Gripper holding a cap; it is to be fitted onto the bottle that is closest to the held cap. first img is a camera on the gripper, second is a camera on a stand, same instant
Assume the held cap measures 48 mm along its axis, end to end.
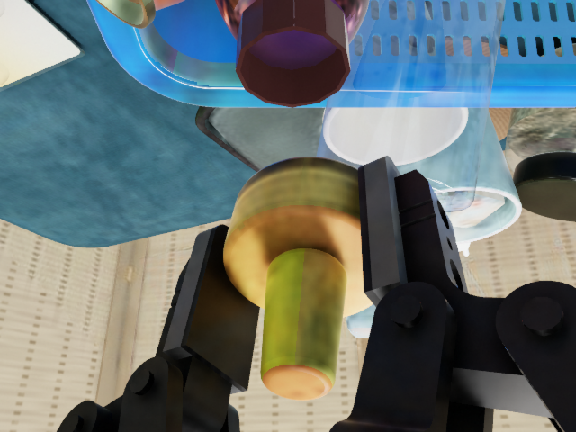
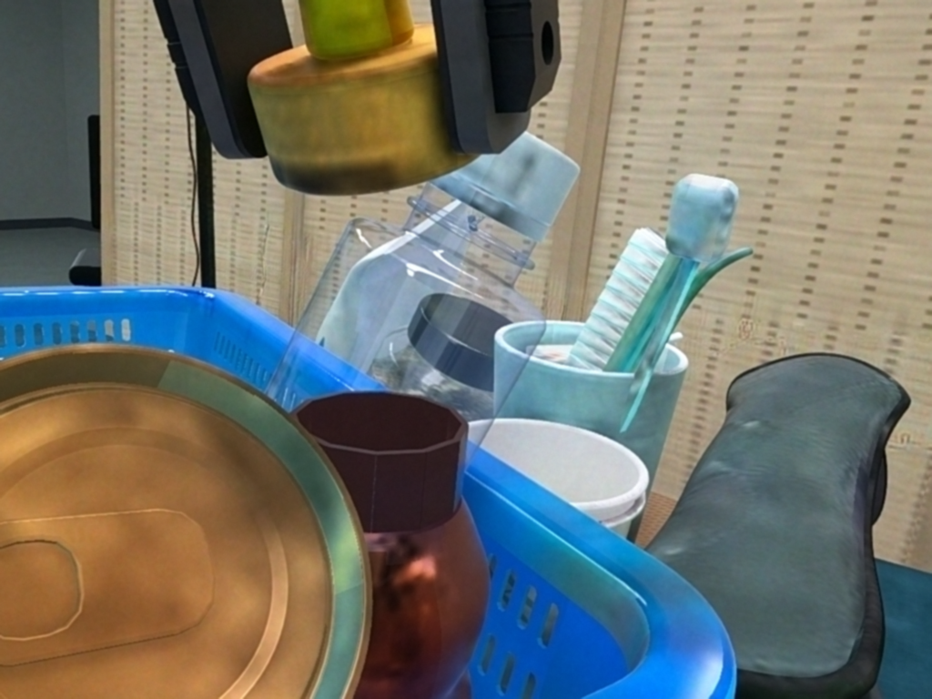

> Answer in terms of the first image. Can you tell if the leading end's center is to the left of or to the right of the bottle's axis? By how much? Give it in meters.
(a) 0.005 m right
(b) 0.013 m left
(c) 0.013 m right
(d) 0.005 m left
a
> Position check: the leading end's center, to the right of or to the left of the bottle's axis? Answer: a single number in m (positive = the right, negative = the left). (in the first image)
0.005
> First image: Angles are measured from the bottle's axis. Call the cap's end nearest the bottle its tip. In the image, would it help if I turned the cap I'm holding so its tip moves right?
No
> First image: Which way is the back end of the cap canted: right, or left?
It's canted left.
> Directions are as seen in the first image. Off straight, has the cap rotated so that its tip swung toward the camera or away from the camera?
Away from the camera
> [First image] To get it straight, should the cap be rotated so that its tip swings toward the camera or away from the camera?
Toward the camera
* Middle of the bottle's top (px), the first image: (292, 71)
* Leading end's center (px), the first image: (312, 216)
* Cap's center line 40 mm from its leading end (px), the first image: (300, 349)
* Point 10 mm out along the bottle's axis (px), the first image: (293, 96)
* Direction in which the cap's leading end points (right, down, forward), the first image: [0.10, -0.68, 0.73]
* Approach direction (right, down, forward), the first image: [-0.01, -0.90, 0.44]
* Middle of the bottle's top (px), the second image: (380, 418)
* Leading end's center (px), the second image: (385, 157)
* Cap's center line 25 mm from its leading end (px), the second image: (355, 12)
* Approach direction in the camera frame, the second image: [-0.09, 0.96, 0.26]
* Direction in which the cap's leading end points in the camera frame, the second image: [0.15, 0.84, 0.53]
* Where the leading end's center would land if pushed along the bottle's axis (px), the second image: (370, 411)
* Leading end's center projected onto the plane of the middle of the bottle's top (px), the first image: (307, 71)
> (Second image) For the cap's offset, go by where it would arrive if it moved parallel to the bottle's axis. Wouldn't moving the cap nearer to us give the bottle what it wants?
Yes
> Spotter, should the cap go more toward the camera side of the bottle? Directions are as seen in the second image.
Yes
